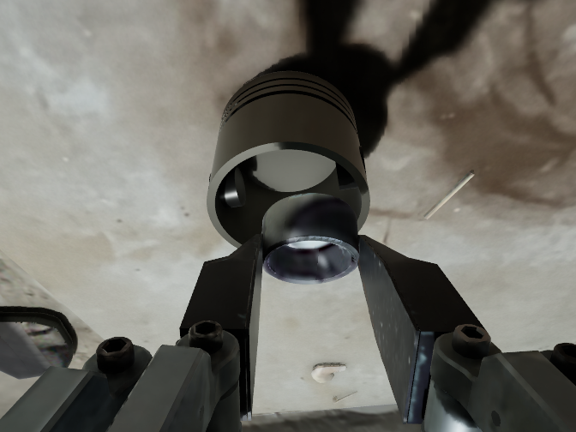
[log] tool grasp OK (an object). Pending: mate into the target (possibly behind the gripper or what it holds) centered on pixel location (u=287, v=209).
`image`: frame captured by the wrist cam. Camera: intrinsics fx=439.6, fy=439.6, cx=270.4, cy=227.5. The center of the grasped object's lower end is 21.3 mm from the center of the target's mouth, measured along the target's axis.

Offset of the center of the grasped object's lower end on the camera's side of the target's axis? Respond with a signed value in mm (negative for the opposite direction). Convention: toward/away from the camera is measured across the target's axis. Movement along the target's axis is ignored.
15
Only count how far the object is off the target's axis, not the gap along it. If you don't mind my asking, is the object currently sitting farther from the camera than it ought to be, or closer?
closer
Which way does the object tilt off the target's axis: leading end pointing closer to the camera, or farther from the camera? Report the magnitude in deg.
11° closer
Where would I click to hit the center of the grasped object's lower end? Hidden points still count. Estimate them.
x=309, y=220
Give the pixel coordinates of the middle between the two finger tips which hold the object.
x=309, y=243
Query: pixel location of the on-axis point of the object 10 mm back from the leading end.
x=310, y=247
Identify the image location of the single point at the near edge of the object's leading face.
x=309, y=191
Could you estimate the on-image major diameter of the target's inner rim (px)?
146
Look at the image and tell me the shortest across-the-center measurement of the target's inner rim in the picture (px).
107
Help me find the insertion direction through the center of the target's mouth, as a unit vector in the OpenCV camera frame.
[0.02, -0.72, 0.69]
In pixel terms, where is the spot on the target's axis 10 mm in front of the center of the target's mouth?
x=287, y=228
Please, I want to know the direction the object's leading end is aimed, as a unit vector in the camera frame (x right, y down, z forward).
[0.01, -0.84, 0.54]
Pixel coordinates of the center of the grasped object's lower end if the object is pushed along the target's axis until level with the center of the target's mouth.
x=306, y=177
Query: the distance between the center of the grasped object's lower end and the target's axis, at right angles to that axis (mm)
17
